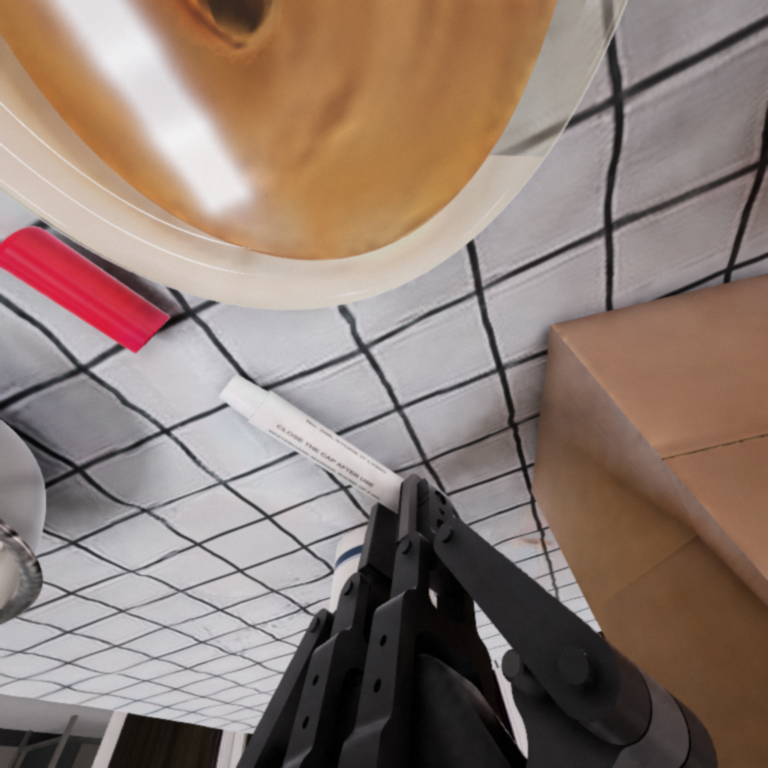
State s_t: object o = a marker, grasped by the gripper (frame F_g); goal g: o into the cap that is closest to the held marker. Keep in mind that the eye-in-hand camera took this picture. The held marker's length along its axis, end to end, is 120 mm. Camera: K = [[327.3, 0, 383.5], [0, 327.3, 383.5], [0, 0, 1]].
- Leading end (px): (227, 385)
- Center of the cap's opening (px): (153, 335)
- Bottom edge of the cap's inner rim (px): (138, 351)
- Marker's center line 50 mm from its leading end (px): (330, 451)
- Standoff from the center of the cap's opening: 28.9 mm
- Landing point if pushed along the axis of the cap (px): (153, 335)
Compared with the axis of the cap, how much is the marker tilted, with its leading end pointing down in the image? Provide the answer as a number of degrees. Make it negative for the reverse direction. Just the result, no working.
1
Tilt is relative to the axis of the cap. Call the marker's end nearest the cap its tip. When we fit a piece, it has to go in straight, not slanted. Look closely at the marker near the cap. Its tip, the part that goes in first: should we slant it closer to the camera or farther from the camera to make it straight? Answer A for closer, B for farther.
A
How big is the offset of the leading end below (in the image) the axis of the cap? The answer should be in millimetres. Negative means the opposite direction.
0.2
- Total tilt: 14°
